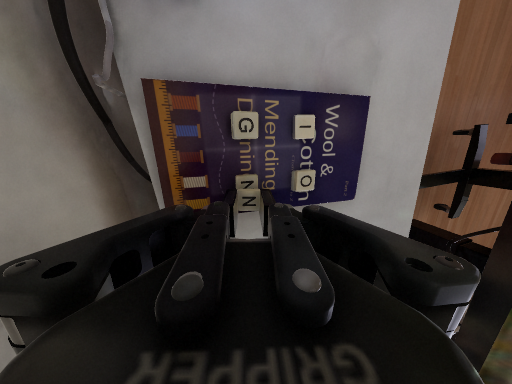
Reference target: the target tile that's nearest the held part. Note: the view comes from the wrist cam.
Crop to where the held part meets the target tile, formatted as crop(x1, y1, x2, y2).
crop(210, 150, 310, 250)
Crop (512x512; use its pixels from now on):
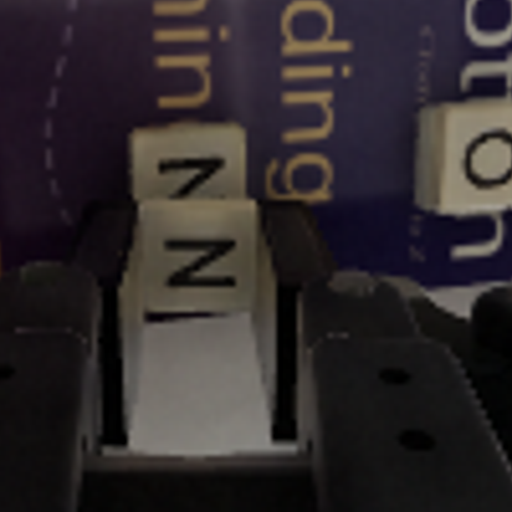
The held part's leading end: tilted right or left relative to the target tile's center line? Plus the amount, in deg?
Hard to tell from this view: somewhere between 9 degrees left and 25 degrees right. A closer look or another angle would help.
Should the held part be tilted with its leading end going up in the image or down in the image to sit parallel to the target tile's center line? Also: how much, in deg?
Unclear from this view: probably between 1 degree down and 35 degrees down. A closer look or another angle would help.
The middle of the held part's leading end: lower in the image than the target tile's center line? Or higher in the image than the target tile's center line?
Lower
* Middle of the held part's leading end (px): (200, 250)
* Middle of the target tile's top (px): (192, 185)
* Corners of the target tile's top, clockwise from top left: (131, 132), (246, 124), (249, 234), (138, 246)
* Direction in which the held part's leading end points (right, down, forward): [-0.05, -0.45, 0.89]
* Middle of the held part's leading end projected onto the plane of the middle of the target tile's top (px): (193, 240)
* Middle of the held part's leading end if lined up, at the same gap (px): (199, 193)
